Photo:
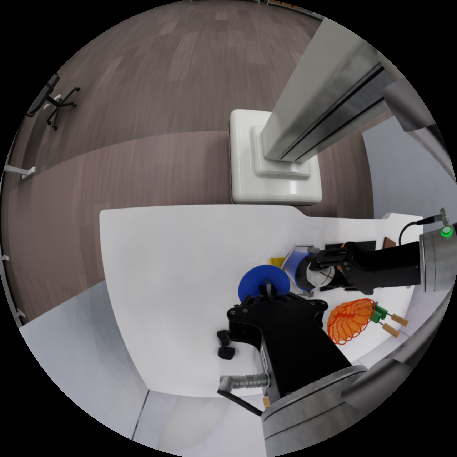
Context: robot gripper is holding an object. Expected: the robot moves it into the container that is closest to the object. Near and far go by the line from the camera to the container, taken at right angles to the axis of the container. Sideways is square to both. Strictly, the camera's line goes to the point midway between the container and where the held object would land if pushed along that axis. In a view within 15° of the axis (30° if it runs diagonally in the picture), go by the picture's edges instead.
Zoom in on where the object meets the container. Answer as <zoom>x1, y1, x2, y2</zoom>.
<zoom>260, 220, 360, 320</zoom>
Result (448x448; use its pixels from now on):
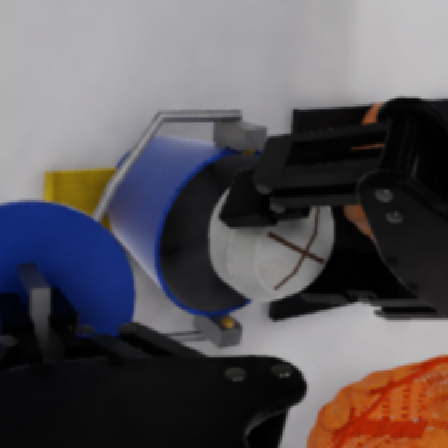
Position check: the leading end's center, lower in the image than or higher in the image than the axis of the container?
higher
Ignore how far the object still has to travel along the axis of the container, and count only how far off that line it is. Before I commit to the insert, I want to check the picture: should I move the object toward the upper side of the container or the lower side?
Move it toward the lower side in the picture.
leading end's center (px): (250, 222)
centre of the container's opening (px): (231, 235)
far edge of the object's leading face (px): (282, 240)
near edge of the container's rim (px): (171, 203)
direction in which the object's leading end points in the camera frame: [-0.06, -0.07, 1.00]
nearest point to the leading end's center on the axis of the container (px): (244, 242)
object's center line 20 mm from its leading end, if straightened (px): (281, 238)
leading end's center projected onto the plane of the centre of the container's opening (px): (236, 215)
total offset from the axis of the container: 8 mm
